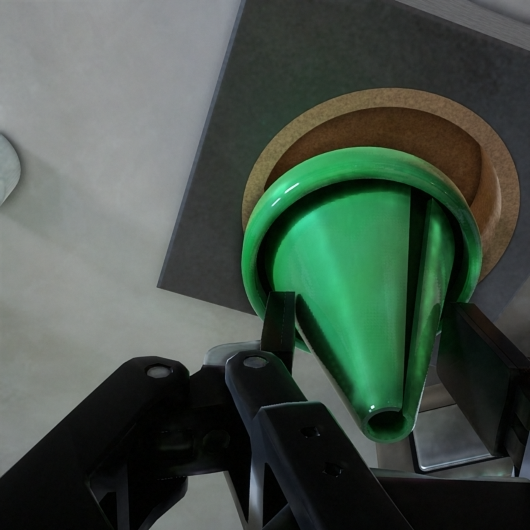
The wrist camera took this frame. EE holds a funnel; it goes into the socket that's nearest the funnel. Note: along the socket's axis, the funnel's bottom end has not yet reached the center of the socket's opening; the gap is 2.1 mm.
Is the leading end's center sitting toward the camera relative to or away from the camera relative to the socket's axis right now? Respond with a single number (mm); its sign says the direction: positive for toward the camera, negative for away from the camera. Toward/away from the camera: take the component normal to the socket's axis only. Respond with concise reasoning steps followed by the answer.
Leading end at [357, 253], socket at [377, 220]
Gap along the axis ≈ 2.1 mm
Pushed straight in, it lands at [357, 249]
Its miss has a component of 25.8 px away from the camera
Scale that way ≈ 2.75 px/mm
Offset = 25.8 / 2.75 = 9.4 mm
Answer: -9.4

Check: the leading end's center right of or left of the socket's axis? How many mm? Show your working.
Leading end at [357, 253], socket at [377, 220]
Gap along the axis ≈ 2.1 mm
Pushed straight in, it lands at [357, 249]
Its miss has a component of 24.8 px left
Scale that way ≈ 3.35 px/mm
Offset = 24.8 / 3.35 = 7.4 mm
Answer: 7.4 mm left

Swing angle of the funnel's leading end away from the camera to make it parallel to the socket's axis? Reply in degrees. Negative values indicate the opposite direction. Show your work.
If it were straight, the funnel would be seen about 35° from end-on
It's seen about 33° from end-on
Its back end leans 35 - 33 = 2° toward the camera, so its leading end points away from the camera
Answer: -2

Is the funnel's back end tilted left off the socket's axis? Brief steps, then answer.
Leading end at [357, 253]
50 mm back along its center line: [376, 365]
If it were straight, that would be at [371, 372]
The difference has a component of 6.0 px right
At about 4.21 px/mm, that's 6.0 / 4.21 = 1.4 mm
Its back end leans asin(1.4 / 50) = 2° that way, so its leading end points left
Answer: No

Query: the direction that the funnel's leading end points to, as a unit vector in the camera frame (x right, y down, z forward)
[0.03, -0.55, 0.84]

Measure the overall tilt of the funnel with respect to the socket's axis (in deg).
3
